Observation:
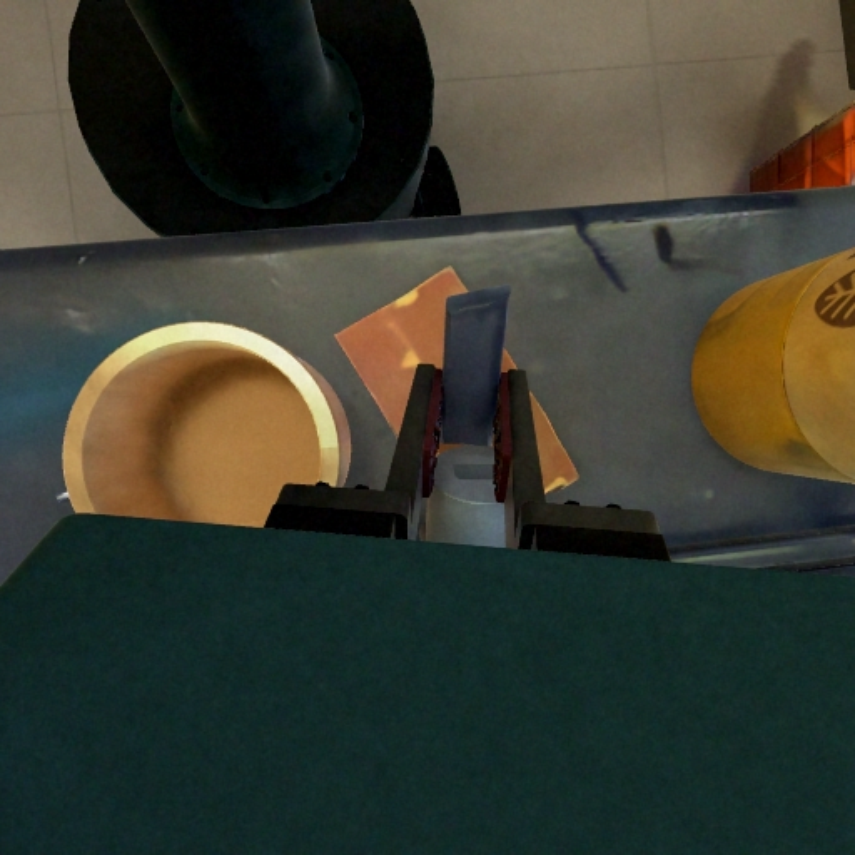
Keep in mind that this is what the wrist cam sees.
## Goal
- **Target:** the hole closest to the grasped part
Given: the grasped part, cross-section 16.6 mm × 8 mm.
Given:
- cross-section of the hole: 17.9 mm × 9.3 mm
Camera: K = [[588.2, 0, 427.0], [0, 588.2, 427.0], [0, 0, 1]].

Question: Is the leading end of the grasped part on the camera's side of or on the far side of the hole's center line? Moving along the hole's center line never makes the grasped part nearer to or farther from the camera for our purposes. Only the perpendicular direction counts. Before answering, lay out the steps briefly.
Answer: Leading end at [465, 440], hole at [480, 471]
Gap along the axis ≈ 13.7 mm
Pushed straight in, it lands at [463, 476]
Its miss has a component of 6.1 px towards the camera
Scale that way ≈ 1.65 px/mm
Offset = 6.1 / 1.65 = 3.7 mm
=> Camera's side
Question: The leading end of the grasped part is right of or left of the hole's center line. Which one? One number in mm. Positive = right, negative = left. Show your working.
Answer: Leading end at [465, 440], hole at [480, 471]
Gap along the axis ≈ 13.7 mm
Pushed straight in, it lands at [463, 476]
Its miss has a component of 17.0 px left
Scale that way ≈ 3.02 px/mm
Offset = 17.0 / 3.02 = 5.6 mm
=> -5.6
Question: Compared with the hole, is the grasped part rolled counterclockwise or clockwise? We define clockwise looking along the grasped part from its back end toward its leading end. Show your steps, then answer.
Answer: Across its leading end, its midline runs from [439, 438] to [491, 442]
Matched to the hole, that would run from [439, 441] to [491, 440]
So it's rolled about 8° clockwise
=> Clockwise
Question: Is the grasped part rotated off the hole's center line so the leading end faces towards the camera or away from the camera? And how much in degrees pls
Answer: Away, 10 deg
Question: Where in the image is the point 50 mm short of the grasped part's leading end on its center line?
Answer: [477, 295]
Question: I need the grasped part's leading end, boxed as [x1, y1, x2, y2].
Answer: [438, 430, 491, 450]
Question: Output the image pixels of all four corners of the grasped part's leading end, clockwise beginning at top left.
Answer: [440, 430], [491, 434], [491, 450], [438, 446]
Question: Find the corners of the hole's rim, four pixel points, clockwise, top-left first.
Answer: [452, 464], [504, 464], [509, 479], [455, 479]
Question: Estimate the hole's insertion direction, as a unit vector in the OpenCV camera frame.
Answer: [-0.03, 0.88, 0.48]
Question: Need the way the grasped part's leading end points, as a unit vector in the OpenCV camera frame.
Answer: [-0.02, 0.78, 0.62]
